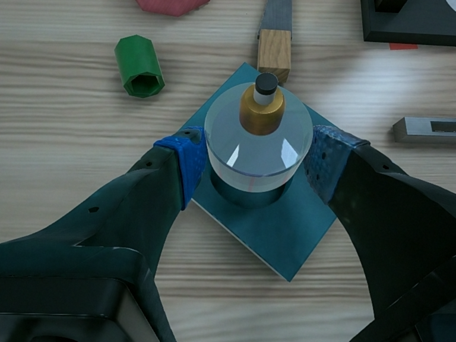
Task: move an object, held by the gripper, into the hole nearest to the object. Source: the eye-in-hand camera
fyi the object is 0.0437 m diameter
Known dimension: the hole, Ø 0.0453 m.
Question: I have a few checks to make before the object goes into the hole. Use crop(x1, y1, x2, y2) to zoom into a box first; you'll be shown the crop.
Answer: crop(130, 60, 320, 250)
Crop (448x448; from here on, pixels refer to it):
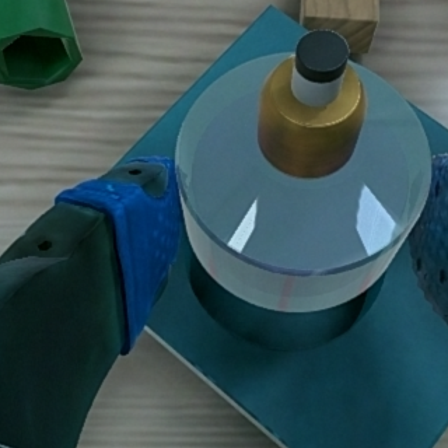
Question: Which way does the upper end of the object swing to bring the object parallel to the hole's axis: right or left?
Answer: Right
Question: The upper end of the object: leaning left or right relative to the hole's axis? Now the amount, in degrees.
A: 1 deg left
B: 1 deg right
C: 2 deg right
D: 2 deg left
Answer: D
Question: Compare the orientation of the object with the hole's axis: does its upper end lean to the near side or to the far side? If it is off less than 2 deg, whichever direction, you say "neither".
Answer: Far side
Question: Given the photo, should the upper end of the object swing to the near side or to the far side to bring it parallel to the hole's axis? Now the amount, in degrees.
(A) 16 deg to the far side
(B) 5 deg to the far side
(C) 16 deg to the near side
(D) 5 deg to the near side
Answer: D
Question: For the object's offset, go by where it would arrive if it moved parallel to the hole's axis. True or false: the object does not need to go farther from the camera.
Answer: True
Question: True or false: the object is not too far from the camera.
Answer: False
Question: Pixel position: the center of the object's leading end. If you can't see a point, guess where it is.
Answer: x=292, y=209
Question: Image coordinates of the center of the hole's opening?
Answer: x=285, y=247
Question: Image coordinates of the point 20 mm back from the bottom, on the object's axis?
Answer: x=302, y=159
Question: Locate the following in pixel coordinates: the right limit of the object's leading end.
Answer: x=400, y=235
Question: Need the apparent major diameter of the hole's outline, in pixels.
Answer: 204
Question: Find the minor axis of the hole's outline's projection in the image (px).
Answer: 194
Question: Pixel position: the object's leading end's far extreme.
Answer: x=316, y=120
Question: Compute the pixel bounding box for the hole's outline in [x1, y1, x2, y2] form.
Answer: [184, 154, 387, 348]
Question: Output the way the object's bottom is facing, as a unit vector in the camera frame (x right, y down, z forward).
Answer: [0.01, 0.36, 0.93]
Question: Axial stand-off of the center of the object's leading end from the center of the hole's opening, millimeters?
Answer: 13.8 mm
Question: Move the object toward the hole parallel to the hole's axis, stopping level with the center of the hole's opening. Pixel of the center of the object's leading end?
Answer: x=287, y=231
